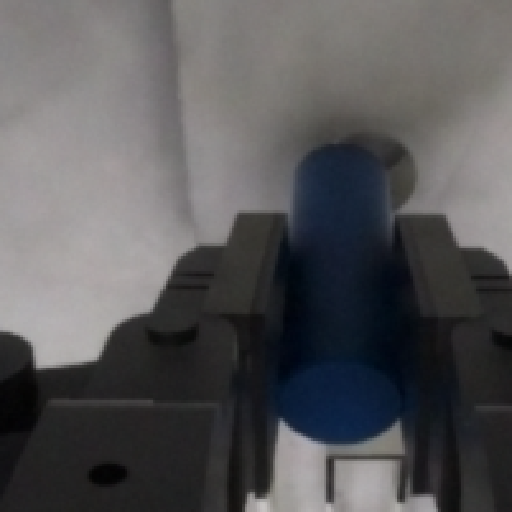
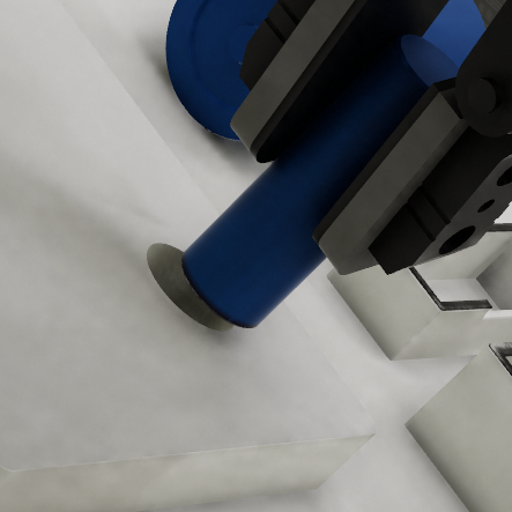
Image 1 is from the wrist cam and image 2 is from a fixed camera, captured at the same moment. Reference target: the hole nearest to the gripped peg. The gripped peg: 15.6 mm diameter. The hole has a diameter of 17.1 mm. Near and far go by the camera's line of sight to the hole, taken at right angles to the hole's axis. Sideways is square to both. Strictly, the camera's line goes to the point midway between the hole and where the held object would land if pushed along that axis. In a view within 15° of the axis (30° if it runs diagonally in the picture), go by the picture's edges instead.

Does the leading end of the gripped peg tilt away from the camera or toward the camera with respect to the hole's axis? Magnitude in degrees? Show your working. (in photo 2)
If it were straight, the gripped peg would be seen about 67° from end-on
It's seen about 65° from end-on
Its back end leans 67 - 65 = 2° toward the camera, so its leading end points away from the camera
Answer: Away, 2°

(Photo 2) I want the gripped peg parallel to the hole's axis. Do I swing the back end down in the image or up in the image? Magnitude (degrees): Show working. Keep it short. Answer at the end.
Leading end at (219, 290)
30 mm back along its center line: (351, 158)
If it were straight, that would be at (352, 157)
The difference has a component of 0.2 px down in the image
At about 6.85 px/mm, that's 0.2 / 6.85 = 0.0 mm
Its back end leans asin(0.0 / 30) = 0° that way
Answer: 0°

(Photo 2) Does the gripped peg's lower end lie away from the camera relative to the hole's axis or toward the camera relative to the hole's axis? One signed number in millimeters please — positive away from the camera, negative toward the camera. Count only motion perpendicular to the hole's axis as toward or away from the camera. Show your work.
Photo 2: leading end at (219, 290), hole at (191, 286)
Photo 1: leading end at (340, 183), hole at (365, 177)
Let g be the gap along the axis, d the offset away from photo 2's camera, and s the offset downward in photo 2
s ≈ 3.4 mm
In photo 2 it looks 2.5 mm out along the axis: 0.92 g + 0.4 d = 2.5
In photo 1 it looks 0.6 mm out along the axis: 0.55 g + 0.8 d + 0.23 s = 0.6
Solving: g = 4.0 mm, d = -3.0 mm
Answer: -3.0
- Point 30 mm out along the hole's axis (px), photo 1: (371, 295)
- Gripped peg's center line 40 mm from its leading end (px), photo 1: (340, 353)
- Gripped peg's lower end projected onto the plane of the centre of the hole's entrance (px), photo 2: (201, 307)
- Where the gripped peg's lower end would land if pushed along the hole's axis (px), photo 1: (340, 169)

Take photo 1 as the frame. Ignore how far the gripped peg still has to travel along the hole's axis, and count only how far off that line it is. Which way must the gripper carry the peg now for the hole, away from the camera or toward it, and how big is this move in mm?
Away from the camera, 1.8 mm.

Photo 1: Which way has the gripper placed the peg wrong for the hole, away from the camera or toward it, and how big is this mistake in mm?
Toward the camera, 1.8 mm.
